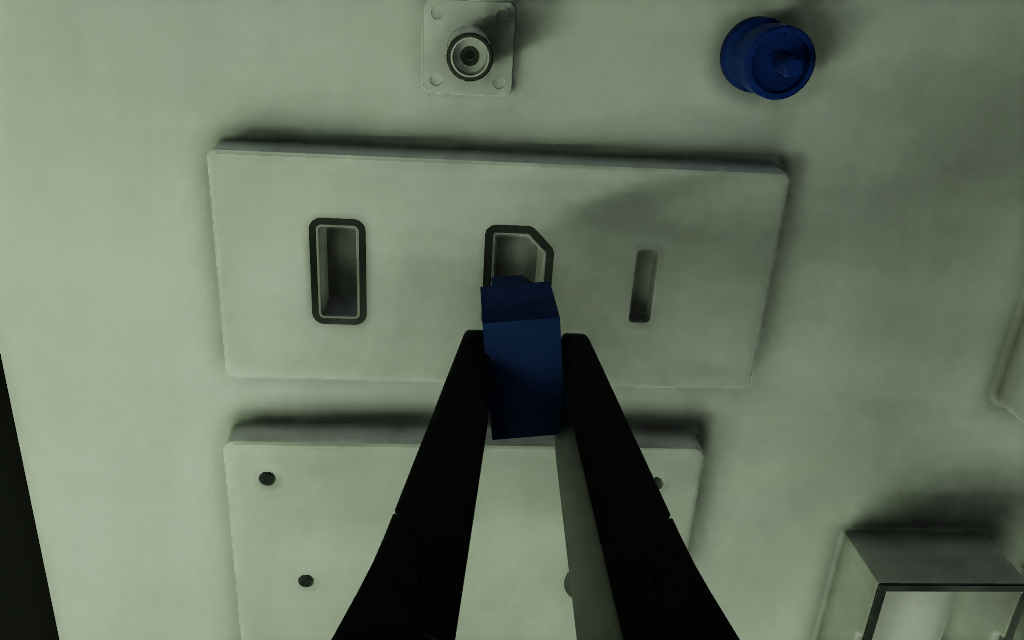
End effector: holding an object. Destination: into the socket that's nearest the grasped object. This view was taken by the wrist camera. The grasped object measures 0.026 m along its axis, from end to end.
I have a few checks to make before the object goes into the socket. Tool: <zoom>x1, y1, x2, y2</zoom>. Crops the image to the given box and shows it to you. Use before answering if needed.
<zoom>400, 240, 650, 490</zoom>
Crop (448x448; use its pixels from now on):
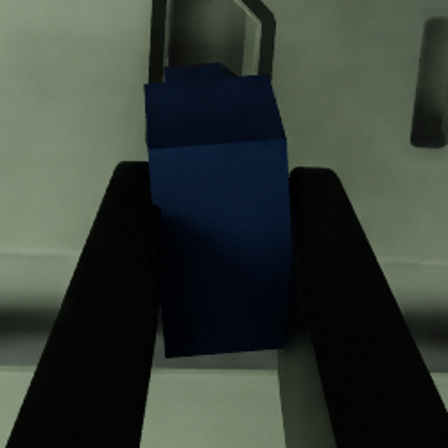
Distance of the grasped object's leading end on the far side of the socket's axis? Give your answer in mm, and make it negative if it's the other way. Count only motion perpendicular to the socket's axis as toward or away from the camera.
0.2
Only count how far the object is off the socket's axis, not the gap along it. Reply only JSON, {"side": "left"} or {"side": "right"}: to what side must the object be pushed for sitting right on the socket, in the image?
{"side": "right"}
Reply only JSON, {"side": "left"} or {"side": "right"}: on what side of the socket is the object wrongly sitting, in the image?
{"side": "left"}
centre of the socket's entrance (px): (210, 68)
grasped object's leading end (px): (206, 137)
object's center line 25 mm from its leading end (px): (223, 246)
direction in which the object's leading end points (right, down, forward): [-0.06, -0.40, 0.92]
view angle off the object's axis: 23°
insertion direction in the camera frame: [-0.06, -0.40, 0.91]
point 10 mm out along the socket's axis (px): (216, 100)
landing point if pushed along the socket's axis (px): (196, 72)
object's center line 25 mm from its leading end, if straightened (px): (224, 248)
